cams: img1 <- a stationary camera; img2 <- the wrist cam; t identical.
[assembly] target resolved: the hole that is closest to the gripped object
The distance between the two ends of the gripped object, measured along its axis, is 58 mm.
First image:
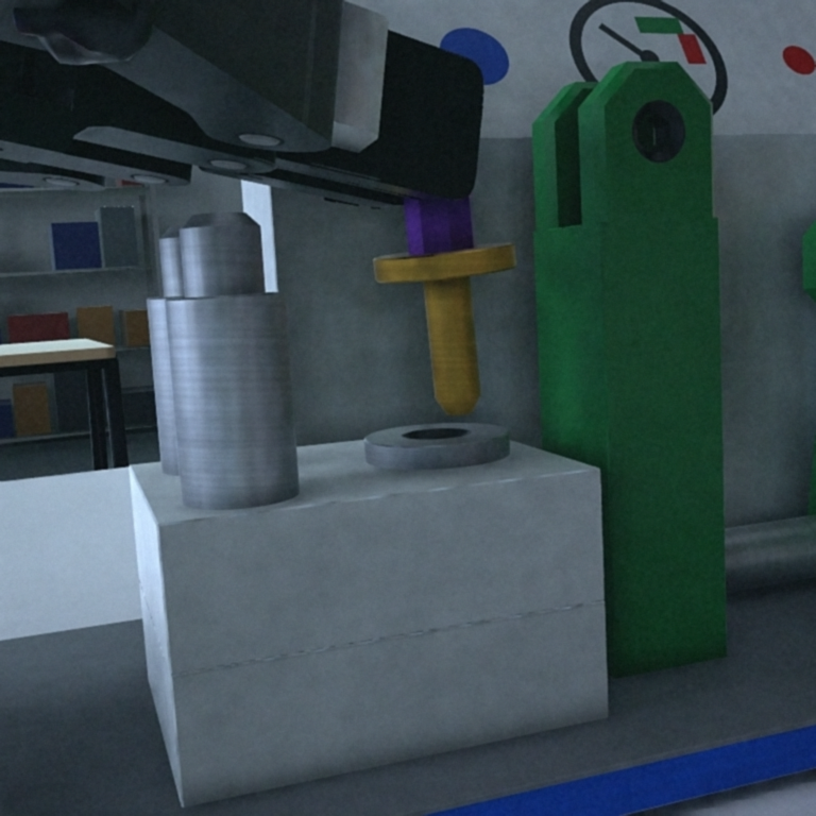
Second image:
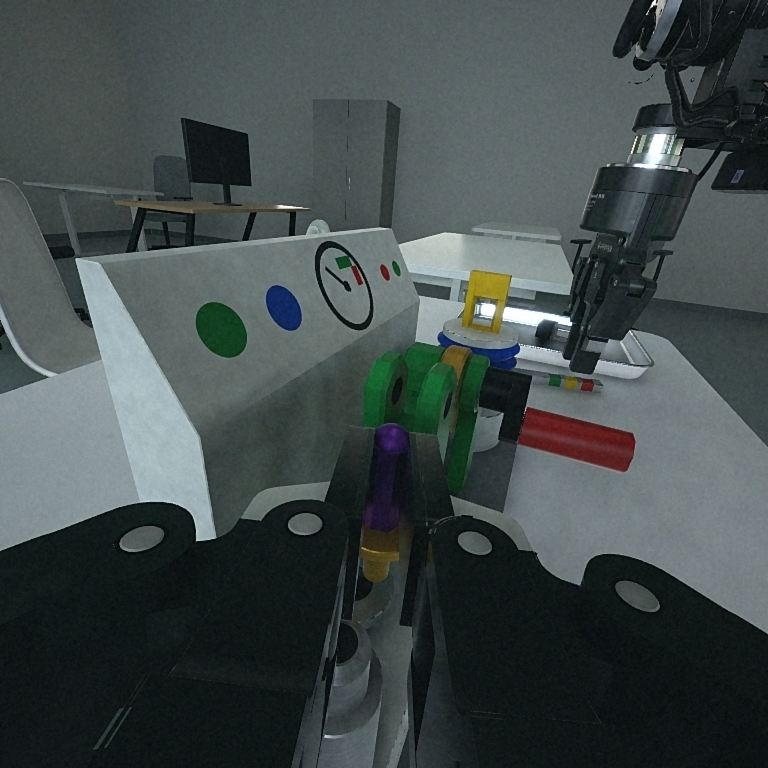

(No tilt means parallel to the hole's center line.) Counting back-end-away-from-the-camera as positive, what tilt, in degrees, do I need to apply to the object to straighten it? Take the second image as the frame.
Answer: 4 degrees

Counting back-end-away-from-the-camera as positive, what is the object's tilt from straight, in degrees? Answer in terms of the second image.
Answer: -4 degrees

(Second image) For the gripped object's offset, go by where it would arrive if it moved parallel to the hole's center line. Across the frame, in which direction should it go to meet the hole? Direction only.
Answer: left

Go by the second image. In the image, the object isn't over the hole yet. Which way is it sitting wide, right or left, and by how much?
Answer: Right, 6.6 mm

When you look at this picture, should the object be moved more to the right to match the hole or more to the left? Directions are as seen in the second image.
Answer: left
